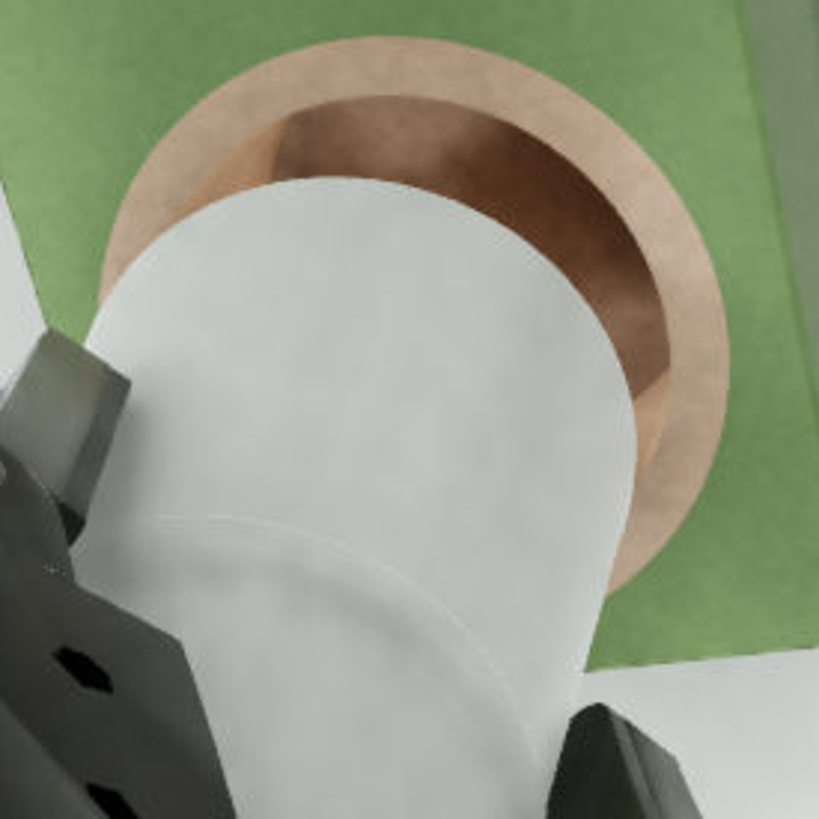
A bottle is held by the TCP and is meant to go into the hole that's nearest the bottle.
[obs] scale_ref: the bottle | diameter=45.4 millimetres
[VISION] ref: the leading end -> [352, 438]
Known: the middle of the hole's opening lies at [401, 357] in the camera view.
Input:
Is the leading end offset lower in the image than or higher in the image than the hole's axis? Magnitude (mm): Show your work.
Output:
Leading end at [352, 438], hole at [401, 357]
Gap along the axis ≈ 17.5 mm
Pushed straight in, it lands at [402, 363]
Its miss has a component of 5.2 px down in the image
Scale that way ≈ 10.67 px/mm
Offset = 5.2 / 10.67 = 0.5 mm
Final answer: lower, 0.5 mm
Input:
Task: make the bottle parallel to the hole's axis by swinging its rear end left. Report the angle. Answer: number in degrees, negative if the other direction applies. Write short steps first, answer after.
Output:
Leading end at [352, 438]
30 mm back along its center line: [282, 640]
If it were straight, that would be at [243, 602]
The difference has a component of 37.9 px right
At about 13.95 px/mm, that's 37.9 / 13.95 = 2.7 mm
Its rear end leans asin(2.7 / 30) = 5° that way, so its leading end points left
Final answer: 5
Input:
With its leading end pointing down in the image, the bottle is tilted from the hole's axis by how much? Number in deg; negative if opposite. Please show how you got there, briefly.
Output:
Leading end at [352, 438]
30 mm back along its center line: [282, 640]
If it were straight, that would be at [243, 602]
The difference has a component of 34.3 px down in the image
At about 12.76 px/mm, that's 34.3 / 12.76 = 2.7 mm
Its rear end leans asin(2.7 / 30) = 5° that way, so its leading end points up in the image
Final answer: -5
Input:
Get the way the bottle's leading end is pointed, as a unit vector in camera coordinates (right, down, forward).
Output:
[0.20, -0.49, 0.85]
